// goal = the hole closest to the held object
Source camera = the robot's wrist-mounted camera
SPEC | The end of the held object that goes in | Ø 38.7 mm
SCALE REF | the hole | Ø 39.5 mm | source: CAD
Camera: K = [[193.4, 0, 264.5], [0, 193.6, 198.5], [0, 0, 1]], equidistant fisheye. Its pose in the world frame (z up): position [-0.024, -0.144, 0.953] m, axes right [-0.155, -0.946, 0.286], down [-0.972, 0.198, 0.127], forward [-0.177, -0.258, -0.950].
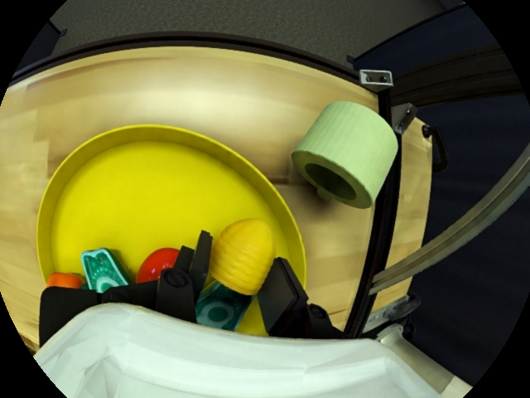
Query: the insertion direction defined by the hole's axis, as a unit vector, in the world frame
[0.70, -0.72, 0.00]
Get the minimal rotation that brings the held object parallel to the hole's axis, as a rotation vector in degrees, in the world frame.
[-3, -3, -2]
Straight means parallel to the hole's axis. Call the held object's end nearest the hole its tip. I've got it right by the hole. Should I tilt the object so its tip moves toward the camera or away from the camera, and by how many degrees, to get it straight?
Tip toward the camera, 3°
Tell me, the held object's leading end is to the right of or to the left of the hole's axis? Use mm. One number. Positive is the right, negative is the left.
-21
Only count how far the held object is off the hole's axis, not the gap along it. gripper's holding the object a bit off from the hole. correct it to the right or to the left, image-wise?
to the right
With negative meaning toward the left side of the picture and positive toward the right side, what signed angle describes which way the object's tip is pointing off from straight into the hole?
-3°
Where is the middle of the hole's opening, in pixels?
(330, 182)
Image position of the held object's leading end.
(264, 220)
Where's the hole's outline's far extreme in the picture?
(323, 188)
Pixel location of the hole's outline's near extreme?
(338, 174)
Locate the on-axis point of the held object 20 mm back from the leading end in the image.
(247, 247)
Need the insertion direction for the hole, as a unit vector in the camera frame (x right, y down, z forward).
[0.57, -0.82, 0.06]
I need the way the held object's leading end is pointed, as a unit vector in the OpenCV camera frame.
[0.53, -0.84, 0.12]
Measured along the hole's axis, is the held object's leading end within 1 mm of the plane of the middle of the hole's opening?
No
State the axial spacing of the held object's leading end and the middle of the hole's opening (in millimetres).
44
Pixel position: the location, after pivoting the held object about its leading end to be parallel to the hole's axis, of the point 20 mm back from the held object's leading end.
(245, 246)
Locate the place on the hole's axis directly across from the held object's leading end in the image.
(292, 239)
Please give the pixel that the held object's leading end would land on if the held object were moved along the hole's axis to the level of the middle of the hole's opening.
(303, 163)
